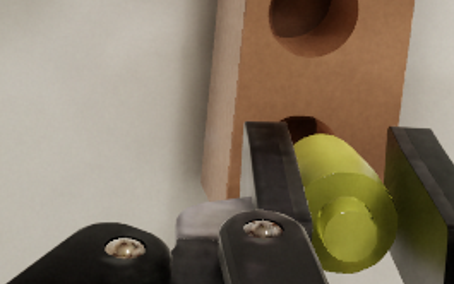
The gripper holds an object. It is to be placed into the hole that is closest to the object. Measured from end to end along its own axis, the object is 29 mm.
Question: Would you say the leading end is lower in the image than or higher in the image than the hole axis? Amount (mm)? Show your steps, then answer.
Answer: Leading end at (320, 172), hole at (297, 159)
Gap along the axis ≈ 21.9 mm
Pushed straight in, it lands at (287, 131)
Its miss has a component of 28.5 px up in the image
Scale that way ≈ 4.33 px/mm
Offset = 28.5 / 4.33 = 6.6 mm
So: higher, 6.6 mm

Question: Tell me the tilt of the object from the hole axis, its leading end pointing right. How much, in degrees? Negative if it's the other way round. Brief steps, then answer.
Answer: Leading end at (320, 172)
20 mm back along its center line: (340, 214)
If it were straight, that would be at (358, 218)
The difference has a component of 18.0 px left
At about 5.57 px/mm, that's 18.0 / 5.57 = 3.2 mm
Its tail end leans asin(3.2 / 20) = 9° that way, so its leading end points right
So: 9

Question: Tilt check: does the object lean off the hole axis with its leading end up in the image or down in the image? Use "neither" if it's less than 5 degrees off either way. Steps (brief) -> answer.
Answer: Leading end at (320, 172)
20 mm back along its center line: (340, 214)
If it were straight, that would be at (358, 218)
The difference has a component of 4.9 px up in the image
At about 5.41 px/mm, that's 4.9 / 5.41 = 0.9 mm
Its tail end leans asin(0.9 / 20) = 3° that way, so its leading end points down in the image
So: neither
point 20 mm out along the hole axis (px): (327, 198)
